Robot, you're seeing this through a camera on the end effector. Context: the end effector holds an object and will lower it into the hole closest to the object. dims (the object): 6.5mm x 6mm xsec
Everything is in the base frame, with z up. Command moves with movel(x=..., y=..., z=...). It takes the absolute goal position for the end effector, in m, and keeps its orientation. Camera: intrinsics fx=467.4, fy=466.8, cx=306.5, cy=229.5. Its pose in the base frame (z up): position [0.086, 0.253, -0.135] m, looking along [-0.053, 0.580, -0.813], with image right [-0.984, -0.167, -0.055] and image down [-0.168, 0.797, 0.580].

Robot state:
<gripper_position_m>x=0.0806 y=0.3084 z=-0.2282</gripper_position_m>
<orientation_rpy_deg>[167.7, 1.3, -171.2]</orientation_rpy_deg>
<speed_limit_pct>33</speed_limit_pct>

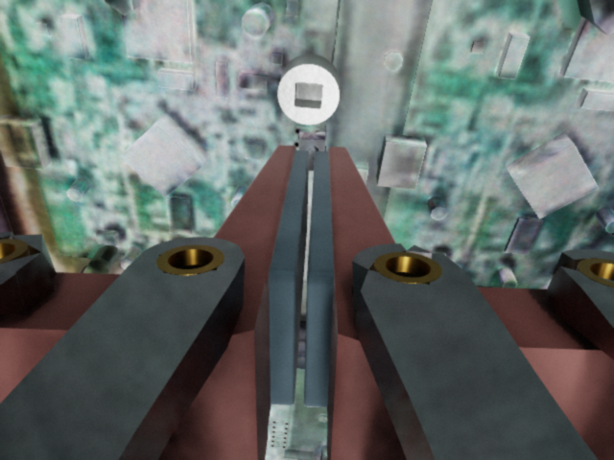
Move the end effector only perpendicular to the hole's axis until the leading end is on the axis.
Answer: movel(x=0.0833, y=0.3054, z=-0.2282)
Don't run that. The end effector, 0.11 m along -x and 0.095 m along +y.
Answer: movel(x=-0.0294, y=0.4034, z=-0.2282)
